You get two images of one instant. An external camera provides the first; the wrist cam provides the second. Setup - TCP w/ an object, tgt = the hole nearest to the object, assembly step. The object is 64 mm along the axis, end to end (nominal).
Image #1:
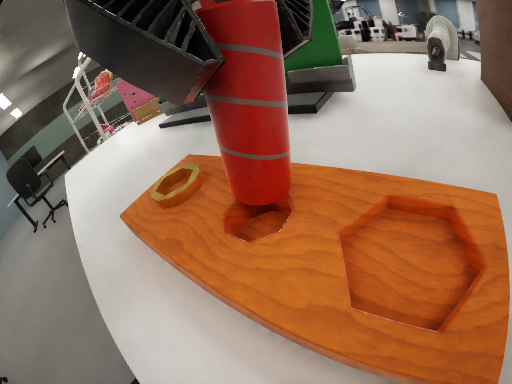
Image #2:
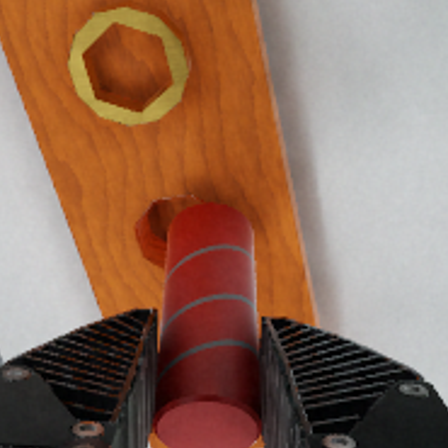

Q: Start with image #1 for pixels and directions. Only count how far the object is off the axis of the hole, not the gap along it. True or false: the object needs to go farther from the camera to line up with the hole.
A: False
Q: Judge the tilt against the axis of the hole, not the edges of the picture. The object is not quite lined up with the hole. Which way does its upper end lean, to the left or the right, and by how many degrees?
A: To the right, 8°
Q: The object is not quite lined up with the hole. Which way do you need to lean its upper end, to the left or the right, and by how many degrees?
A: To the left, 8°
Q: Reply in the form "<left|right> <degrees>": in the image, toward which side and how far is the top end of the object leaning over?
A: right 8
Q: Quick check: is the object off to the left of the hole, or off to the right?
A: It's off to the right.
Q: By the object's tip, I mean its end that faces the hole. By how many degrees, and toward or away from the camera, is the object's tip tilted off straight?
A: 8 degrees, away from the camera.
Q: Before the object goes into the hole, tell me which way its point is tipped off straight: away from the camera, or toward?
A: Away
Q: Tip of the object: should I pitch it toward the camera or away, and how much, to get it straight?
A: Toward, 8°
